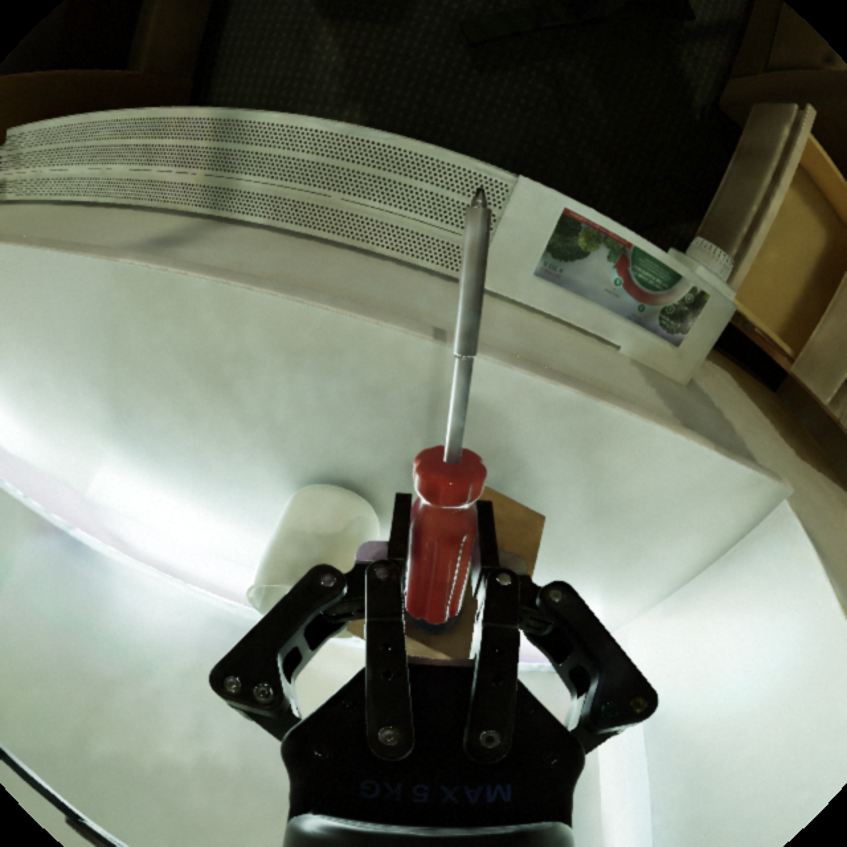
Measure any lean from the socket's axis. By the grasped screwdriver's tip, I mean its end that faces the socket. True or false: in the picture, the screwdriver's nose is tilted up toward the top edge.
False
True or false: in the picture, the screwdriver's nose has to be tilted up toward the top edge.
True
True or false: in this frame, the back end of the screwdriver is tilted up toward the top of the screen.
True
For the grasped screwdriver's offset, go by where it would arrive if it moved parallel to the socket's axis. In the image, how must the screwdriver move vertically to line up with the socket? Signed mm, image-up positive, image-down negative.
+1.9 mm
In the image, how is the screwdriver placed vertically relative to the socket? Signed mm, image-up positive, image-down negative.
-1.9 mm
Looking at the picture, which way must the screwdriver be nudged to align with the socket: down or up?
Up
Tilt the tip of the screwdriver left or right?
Left
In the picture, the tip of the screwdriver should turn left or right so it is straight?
left
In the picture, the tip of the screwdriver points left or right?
right
